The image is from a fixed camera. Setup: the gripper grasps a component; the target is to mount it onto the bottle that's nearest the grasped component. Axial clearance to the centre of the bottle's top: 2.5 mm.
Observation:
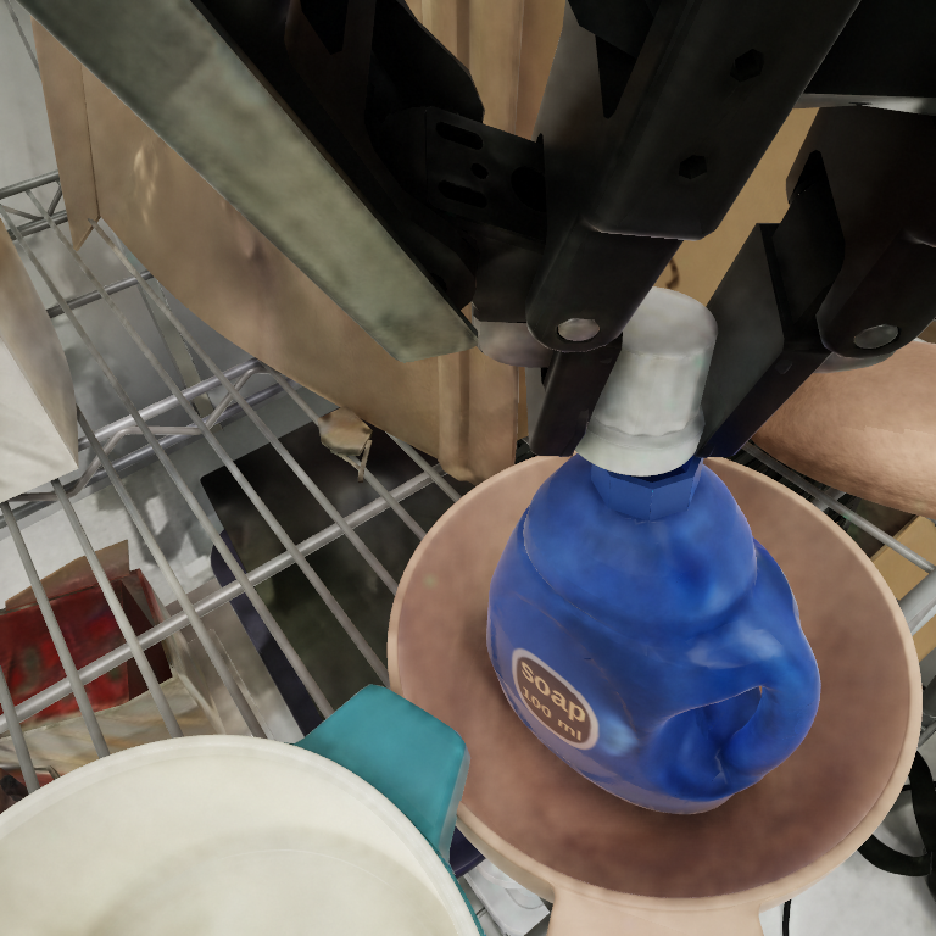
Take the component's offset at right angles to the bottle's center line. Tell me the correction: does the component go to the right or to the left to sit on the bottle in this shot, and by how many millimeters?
To the right, 4 millimeters
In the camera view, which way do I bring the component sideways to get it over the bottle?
To the right
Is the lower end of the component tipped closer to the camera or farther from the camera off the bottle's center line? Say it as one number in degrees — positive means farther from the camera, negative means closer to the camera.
-3
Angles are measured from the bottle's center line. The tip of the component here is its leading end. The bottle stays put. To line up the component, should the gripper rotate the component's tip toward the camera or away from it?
Rotate the tip 3° away from the camera.
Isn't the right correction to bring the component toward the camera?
Yes
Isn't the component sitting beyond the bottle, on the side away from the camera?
Yes
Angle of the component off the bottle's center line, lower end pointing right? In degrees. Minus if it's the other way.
-5
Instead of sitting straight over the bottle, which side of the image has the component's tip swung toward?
Left
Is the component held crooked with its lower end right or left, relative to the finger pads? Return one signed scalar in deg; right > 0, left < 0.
+2
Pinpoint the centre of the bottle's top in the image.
[648, 447]
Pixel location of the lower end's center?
[630, 428]
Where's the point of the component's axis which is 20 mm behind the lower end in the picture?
[650, 334]
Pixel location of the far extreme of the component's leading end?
[635, 385]
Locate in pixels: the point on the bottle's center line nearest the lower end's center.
[650, 437]
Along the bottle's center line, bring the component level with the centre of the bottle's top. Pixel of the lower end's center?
[629, 438]
